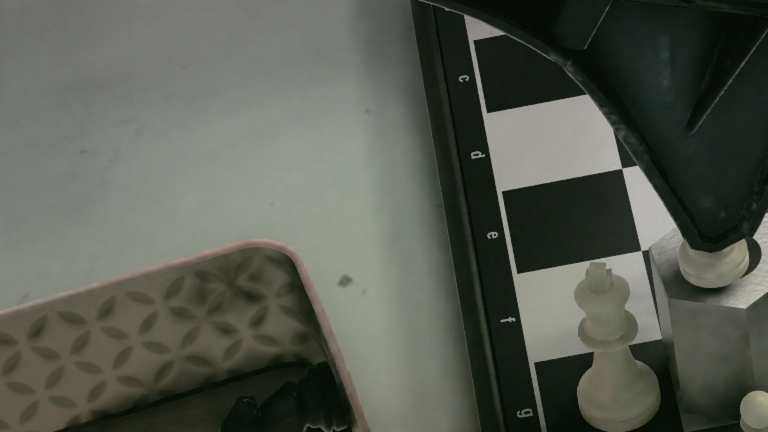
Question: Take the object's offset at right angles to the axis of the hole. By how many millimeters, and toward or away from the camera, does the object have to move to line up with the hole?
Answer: 5.2 mm away from the camera.
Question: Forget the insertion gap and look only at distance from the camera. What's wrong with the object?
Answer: Too close to the camera.
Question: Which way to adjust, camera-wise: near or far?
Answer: Far.
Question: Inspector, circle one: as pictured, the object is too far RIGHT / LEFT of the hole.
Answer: Left
